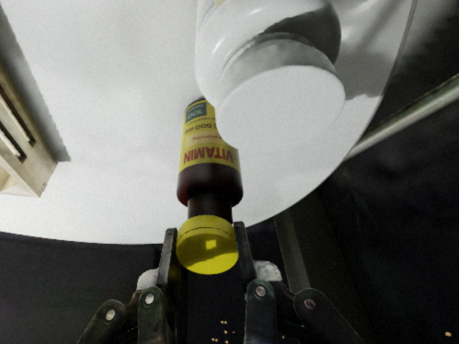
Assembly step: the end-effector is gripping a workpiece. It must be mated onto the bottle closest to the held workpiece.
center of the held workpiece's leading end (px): (206, 236)
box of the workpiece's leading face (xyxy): [177, 214, 236, 255]
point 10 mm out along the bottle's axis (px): (209, 237)
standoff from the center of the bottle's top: 9.2 mm
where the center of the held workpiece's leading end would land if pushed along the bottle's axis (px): (206, 223)
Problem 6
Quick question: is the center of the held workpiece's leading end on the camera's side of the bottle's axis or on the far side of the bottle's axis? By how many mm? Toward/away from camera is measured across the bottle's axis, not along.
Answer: far side, 0.4 mm
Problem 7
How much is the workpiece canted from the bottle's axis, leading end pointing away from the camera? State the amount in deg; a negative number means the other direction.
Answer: 26.1
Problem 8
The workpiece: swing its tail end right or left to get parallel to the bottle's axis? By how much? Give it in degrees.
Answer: left, 0.3°
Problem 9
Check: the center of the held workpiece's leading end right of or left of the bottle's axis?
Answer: left
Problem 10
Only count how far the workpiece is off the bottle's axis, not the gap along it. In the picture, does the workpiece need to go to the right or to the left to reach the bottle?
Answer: It needs to go to the right.
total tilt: 26.1°
